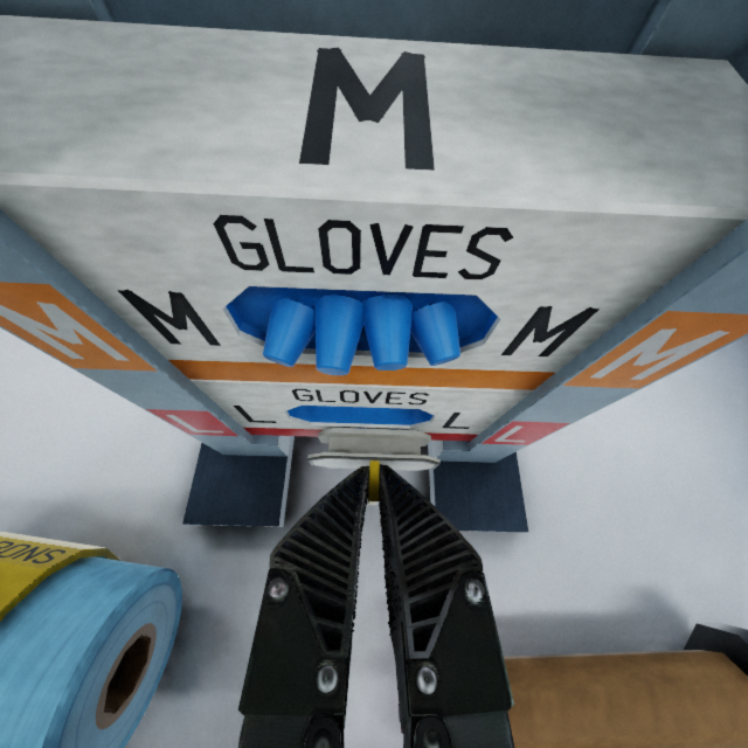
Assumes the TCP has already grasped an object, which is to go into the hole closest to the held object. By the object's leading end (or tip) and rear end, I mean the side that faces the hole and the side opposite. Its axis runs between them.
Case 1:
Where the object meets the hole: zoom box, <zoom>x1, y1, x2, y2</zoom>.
<zoom>240, 290, 510, 560</zoom>
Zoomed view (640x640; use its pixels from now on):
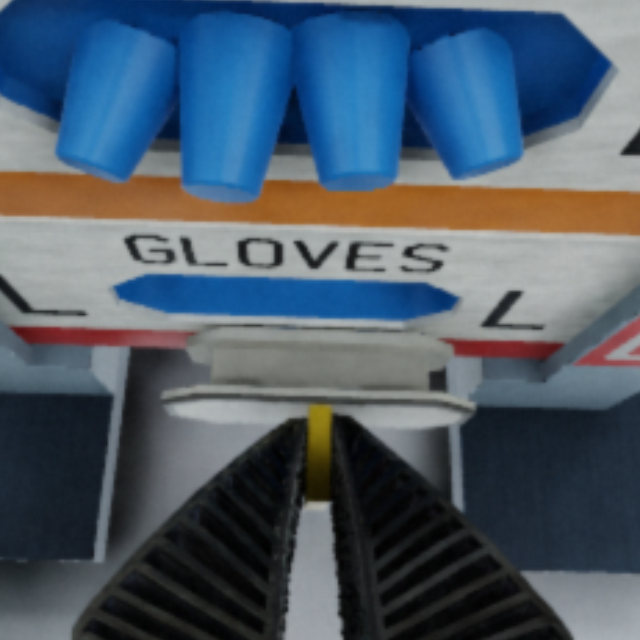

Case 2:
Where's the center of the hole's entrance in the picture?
[286, 303]

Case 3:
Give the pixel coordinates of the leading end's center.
[319, 346]

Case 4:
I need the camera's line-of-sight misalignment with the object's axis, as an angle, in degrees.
75 deg

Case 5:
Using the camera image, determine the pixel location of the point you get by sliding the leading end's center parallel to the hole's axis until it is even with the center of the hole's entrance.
[319, 340]

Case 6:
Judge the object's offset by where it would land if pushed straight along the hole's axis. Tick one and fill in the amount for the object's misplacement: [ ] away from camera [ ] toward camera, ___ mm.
Away from camera, 23.0 mm

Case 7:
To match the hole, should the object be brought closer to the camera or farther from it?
Closer

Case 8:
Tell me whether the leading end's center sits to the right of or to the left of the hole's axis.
right

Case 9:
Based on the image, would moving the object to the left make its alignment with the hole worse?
No

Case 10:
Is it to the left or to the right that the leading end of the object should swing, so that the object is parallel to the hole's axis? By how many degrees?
0 deg
